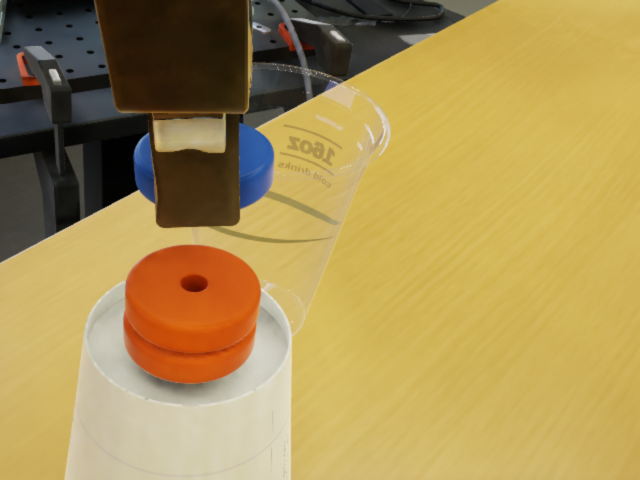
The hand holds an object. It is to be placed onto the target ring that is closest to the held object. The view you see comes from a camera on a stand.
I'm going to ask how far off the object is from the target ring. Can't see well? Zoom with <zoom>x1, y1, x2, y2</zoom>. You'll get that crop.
<zoom>40, 120, 340, 420</zoom>
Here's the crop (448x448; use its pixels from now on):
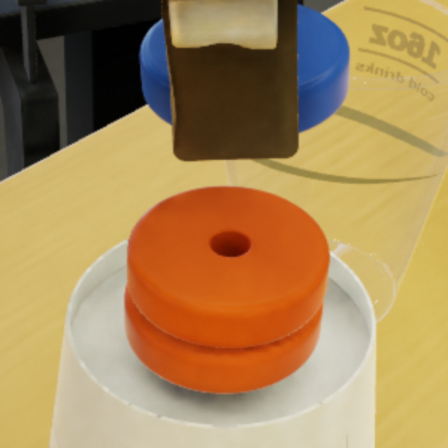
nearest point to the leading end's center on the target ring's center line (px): (237, 131)
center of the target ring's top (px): (230, 242)

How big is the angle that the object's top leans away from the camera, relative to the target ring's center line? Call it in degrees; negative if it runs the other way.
1

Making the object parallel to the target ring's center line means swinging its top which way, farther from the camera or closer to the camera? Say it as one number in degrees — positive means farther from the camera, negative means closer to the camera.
-1
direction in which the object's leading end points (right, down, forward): [-0.05, 0.82, 0.58]
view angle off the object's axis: 59°

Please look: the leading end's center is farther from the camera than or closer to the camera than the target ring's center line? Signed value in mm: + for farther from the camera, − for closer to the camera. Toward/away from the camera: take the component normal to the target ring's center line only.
14

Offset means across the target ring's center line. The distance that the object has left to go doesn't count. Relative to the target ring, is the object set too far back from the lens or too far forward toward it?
Too far back from the lens, 14 mm.
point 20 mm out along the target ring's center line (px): (236, 155)

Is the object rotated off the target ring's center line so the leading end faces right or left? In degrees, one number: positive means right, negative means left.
5

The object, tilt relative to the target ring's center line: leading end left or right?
right
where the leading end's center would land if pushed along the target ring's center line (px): (239, 198)
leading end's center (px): (246, 89)
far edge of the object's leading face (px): (250, 39)
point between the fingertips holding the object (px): (239, 91)
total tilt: 5°
